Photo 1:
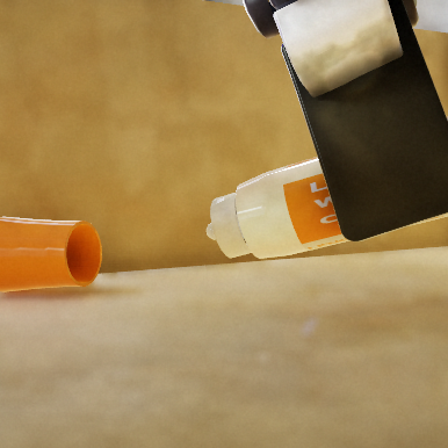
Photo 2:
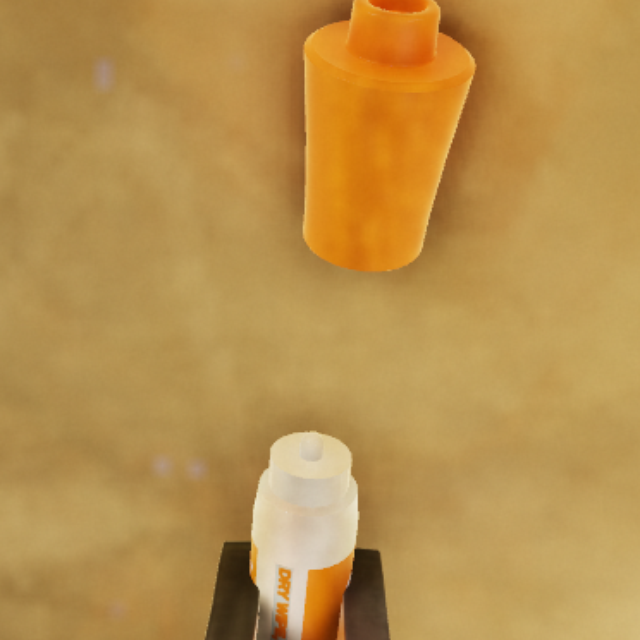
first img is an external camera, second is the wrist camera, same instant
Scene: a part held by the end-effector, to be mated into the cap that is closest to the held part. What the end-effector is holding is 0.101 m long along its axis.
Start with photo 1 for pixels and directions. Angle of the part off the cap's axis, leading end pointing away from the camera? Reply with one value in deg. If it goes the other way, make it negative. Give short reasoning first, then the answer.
If it were straight, the part would be seen about 67° from end-on
It's seen about 68° from end-on
Its tail end leans 68 - 67 = 1° away from the camera, so its leading end points towards the camera
Answer: -1
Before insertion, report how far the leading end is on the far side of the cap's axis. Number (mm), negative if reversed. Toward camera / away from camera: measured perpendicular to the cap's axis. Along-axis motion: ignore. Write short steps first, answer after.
Photo 1: leading end at [207, 232], cap at [84, 253]
Photo 2: leading end at [313, 433], cap at [363, 236]
Let g be the gap along the axis, d the offset away from photo 1's camera, and s the offset downward in photo 1
s ≈ -4.2 mm
In photo 1 it looks 25.1 mm out along the axis: 0.83 g + 0.56 d + 0.01 s = 25.1
In photo 2 it looks -3.1 mm across the axis (right is positive): 0.99 d - 0.14 s = -3.1
Solving: g = 32.8 mm, d = -3.7 mm
Answer: -3.7
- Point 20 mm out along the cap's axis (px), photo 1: [160, 253]
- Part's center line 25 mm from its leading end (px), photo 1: [323, 201]
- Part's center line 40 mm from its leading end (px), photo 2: [295, 620]
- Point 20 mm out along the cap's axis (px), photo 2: [345, 353]
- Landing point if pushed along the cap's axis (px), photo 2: [335, 253]
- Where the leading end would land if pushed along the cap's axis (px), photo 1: [74, 235]
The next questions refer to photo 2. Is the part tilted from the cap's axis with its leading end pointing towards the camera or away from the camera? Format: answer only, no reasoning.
Away
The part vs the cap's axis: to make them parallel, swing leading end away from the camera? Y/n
No
